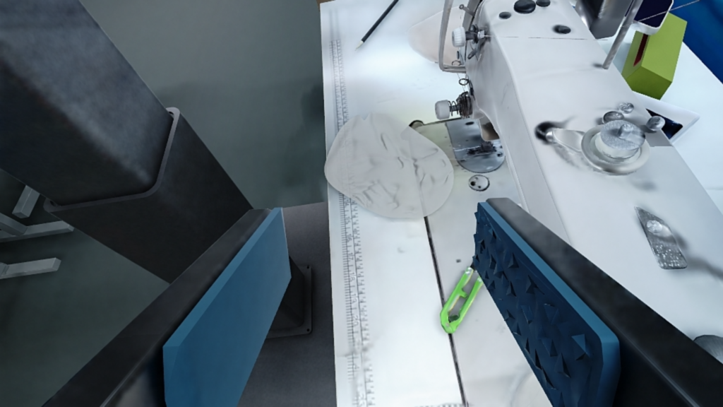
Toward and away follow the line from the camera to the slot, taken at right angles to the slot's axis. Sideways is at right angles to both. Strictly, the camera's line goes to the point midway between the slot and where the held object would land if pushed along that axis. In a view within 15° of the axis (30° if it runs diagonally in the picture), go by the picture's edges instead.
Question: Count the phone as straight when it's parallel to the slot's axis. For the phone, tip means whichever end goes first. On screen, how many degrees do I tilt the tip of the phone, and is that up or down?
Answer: 4.8°, down

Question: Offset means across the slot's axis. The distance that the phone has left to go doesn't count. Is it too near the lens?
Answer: Yes

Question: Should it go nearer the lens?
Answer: No

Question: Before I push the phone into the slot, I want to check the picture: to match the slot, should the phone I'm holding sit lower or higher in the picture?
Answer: lower

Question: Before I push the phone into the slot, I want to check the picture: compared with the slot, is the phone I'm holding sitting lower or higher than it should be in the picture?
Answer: higher

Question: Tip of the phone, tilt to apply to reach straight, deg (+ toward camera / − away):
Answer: -10.0°
